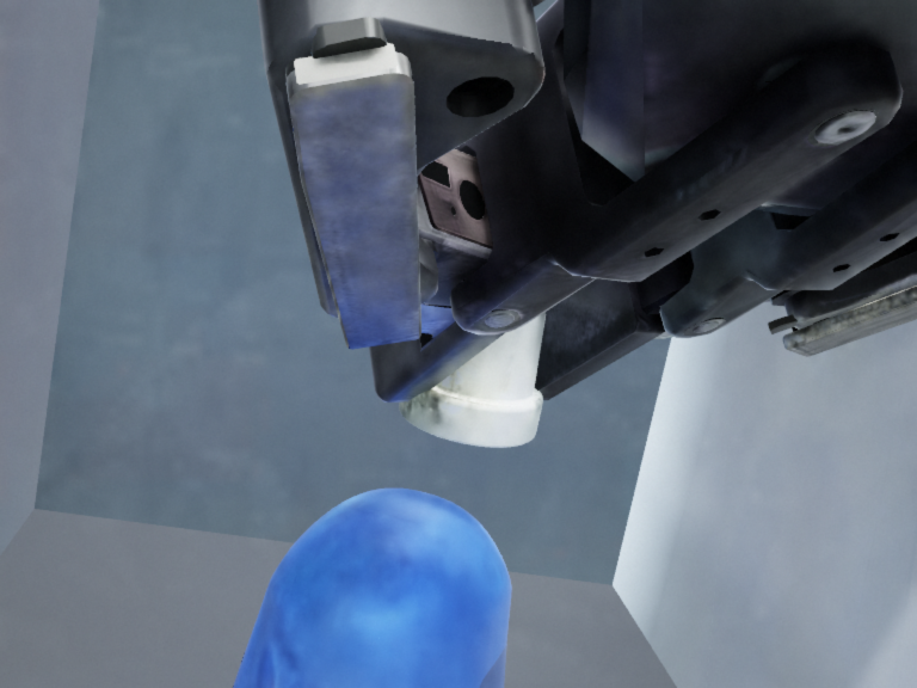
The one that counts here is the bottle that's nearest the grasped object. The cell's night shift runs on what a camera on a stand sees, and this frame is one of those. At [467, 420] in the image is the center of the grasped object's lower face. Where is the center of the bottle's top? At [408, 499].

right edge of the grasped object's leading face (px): [535, 434]
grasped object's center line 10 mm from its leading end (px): [477, 368]
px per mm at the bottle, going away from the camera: 1.9
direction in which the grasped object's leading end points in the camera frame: [-0.19, 0.95, 0.26]
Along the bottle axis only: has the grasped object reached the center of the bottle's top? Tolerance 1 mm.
no
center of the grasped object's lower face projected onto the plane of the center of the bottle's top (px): [453, 491]
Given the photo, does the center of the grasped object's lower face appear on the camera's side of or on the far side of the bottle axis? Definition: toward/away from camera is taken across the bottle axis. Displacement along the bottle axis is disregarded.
far side
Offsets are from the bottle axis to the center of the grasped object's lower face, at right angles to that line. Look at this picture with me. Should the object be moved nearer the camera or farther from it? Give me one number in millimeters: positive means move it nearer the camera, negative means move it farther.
+9.0 mm
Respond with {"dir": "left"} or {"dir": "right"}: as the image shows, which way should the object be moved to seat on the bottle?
{"dir": "left"}
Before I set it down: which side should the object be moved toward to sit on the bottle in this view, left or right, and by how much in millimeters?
Left, 7.5 millimeters
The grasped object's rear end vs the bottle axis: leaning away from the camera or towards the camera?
towards
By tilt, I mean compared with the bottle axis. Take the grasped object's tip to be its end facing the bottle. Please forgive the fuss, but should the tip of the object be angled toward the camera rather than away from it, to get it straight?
Yes
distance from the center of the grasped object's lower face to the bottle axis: 11.8 mm
